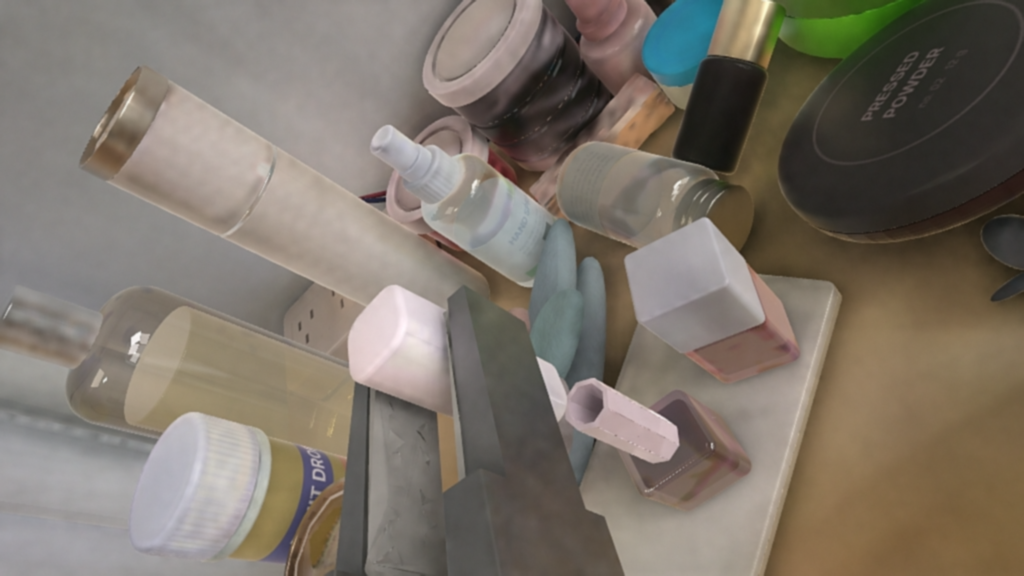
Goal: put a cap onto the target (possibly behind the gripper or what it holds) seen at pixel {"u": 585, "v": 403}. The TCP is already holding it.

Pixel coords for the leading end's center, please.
x=536, y=403
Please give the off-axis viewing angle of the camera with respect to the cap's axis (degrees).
46 deg
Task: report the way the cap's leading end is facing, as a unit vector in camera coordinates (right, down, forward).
[0.69, 0.41, 0.59]
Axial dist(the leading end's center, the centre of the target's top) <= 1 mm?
no
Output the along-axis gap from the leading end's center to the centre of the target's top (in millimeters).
27.6 mm
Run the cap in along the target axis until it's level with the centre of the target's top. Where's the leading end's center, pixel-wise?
x=603, y=433
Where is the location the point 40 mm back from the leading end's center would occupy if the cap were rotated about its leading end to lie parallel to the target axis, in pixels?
x=397, y=340
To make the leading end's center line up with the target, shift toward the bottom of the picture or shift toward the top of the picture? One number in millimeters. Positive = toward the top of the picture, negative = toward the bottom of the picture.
4.9
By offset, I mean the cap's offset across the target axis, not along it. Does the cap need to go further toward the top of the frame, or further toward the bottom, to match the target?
Further toward the top
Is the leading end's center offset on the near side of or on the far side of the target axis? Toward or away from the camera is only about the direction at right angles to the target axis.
near side
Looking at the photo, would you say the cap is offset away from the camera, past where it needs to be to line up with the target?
No
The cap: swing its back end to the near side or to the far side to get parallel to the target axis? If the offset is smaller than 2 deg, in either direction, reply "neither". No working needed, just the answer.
near side
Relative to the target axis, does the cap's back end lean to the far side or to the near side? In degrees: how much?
far side, 5 deg
